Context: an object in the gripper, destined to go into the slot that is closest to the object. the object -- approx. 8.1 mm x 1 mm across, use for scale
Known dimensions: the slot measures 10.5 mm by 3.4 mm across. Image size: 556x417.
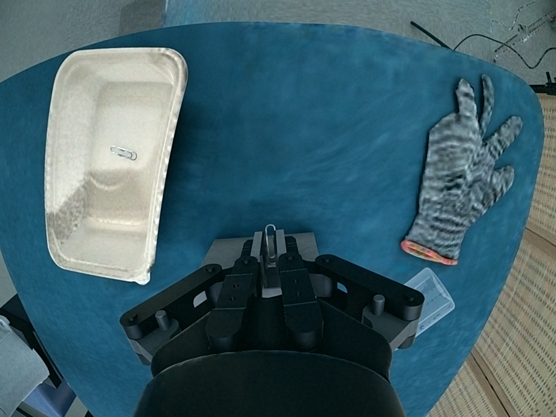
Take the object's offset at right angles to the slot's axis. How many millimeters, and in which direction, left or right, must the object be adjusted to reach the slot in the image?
1.5 mm, left
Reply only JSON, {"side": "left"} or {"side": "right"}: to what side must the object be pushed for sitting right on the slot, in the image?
{"side": "left"}
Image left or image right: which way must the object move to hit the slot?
Image left
